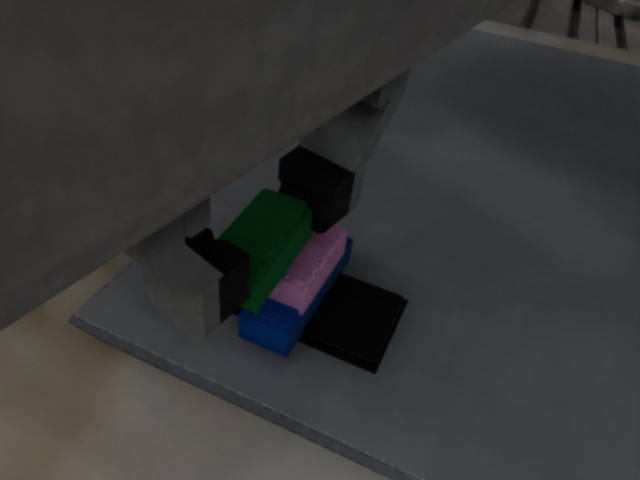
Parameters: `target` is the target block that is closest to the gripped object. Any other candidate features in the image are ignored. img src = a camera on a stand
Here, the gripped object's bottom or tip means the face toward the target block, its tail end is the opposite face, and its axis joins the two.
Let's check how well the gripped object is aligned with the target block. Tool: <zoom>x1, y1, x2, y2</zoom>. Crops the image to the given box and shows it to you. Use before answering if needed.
<zoom>50, 110, 370, 430</zoom>
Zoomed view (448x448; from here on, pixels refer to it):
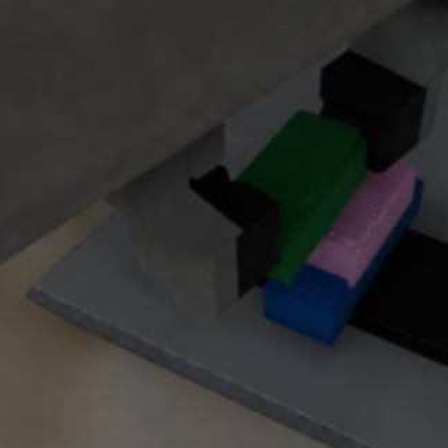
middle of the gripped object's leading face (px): (294, 210)
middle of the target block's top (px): (356, 187)
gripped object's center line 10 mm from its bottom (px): (293, 170)
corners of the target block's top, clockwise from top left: (356, 141), (413, 161), (354, 243), (291, 217)
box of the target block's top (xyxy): [291, 141, 413, 243]
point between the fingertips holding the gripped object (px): (300, 206)
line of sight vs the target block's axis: 50 deg
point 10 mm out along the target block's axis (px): (359, 150)
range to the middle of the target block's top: 15.1 cm
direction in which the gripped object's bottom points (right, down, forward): [-0.07, 0.74, 0.67]
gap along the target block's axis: 6.6 mm
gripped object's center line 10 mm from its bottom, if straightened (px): (295, 168)
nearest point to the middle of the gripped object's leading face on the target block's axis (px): (358, 163)
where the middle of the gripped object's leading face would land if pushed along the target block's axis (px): (293, 235)
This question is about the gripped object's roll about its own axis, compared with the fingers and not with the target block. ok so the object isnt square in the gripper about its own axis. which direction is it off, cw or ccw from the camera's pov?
ccw
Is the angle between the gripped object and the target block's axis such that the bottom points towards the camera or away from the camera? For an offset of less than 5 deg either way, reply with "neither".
neither
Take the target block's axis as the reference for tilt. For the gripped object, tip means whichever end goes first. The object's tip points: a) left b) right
b
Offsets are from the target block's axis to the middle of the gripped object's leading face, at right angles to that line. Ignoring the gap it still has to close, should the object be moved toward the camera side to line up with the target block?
No
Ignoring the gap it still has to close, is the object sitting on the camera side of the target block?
Yes
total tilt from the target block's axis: 4 deg
